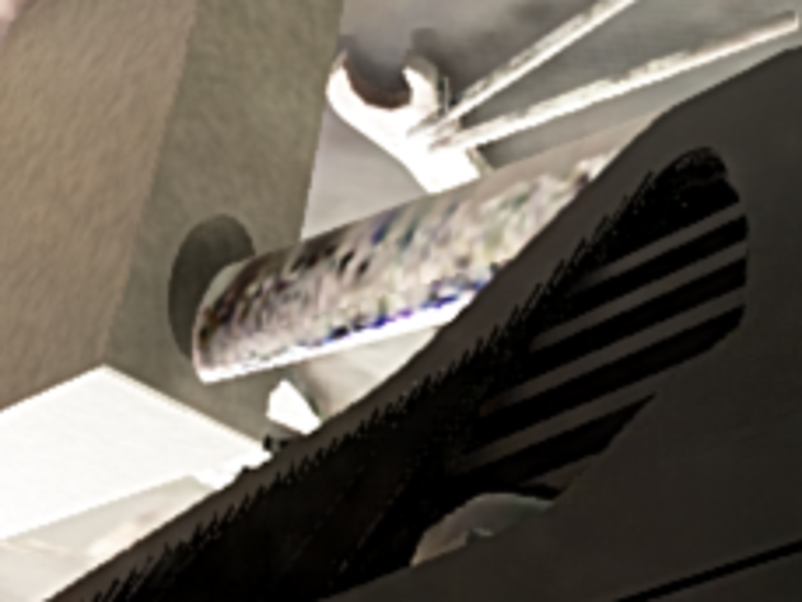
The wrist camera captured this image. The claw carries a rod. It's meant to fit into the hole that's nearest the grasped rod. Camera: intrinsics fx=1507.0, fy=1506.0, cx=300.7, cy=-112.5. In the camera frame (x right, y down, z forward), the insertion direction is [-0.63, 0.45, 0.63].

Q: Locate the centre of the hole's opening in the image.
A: (214, 287)
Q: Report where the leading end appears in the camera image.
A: (219, 323)
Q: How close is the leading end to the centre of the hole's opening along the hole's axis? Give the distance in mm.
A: 1 mm
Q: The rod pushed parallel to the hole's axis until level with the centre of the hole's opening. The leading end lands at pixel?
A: (211, 326)
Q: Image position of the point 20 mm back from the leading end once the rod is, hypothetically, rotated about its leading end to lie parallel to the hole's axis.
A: (340, 269)
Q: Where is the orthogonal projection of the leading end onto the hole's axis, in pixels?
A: (221, 283)
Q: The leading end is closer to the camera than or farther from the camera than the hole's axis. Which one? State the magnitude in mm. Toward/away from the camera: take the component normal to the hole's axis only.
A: 2 mm closer
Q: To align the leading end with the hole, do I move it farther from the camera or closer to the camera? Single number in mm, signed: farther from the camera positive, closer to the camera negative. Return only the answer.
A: +2
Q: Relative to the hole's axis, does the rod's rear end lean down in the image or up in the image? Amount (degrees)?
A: 3° down
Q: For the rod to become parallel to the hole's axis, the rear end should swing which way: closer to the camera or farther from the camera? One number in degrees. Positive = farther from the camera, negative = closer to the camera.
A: +6
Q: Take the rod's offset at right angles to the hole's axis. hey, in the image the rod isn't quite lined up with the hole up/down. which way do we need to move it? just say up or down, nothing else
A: up
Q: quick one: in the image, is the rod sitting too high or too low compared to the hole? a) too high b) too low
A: b
